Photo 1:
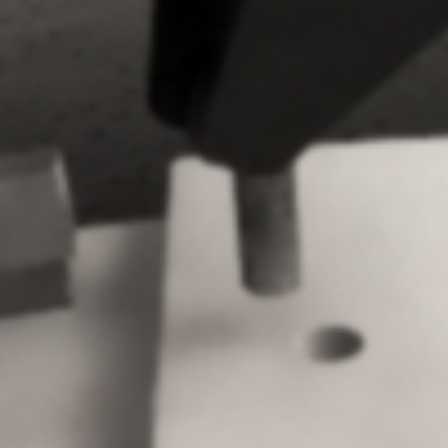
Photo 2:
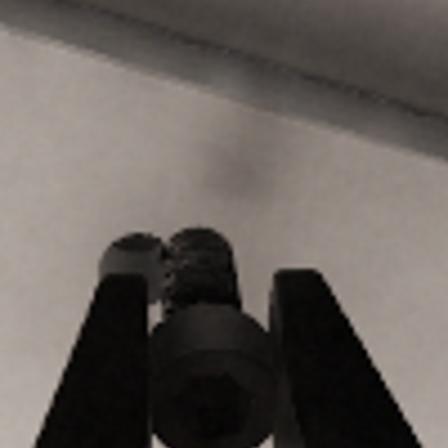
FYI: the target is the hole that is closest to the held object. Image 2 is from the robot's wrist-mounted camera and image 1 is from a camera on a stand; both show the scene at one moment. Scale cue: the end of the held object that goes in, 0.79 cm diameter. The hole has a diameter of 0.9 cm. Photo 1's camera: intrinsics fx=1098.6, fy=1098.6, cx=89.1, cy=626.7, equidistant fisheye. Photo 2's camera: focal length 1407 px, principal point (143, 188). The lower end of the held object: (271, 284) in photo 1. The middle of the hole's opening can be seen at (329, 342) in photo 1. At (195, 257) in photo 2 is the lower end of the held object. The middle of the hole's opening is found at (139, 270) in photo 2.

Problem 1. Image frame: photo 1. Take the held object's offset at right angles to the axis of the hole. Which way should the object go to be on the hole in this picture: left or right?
right
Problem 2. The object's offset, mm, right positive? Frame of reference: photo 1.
-6.9 mm
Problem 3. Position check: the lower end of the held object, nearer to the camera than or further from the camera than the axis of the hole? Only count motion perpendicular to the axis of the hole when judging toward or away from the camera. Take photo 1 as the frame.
Further
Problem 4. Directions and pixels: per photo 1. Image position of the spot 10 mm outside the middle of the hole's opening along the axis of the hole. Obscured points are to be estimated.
(324, 275)
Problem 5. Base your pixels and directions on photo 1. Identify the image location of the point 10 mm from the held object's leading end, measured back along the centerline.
(266, 214)
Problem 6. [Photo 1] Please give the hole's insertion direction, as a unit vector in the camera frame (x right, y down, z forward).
[0.18, 0.70, 0.69]
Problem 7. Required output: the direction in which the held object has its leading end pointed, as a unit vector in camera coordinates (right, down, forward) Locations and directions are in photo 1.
[0.15, 0.71, 0.69]
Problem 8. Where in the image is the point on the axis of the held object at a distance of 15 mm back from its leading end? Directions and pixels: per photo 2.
(204, 329)
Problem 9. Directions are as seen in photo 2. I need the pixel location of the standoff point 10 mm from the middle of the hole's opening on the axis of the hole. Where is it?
(141, 313)
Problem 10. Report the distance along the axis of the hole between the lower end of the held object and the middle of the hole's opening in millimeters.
7.4 mm
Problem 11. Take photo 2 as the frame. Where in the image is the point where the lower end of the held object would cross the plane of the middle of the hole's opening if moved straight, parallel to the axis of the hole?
(191, 227)
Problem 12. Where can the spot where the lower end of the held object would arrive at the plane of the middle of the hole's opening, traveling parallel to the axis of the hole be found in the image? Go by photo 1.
(276, 332)
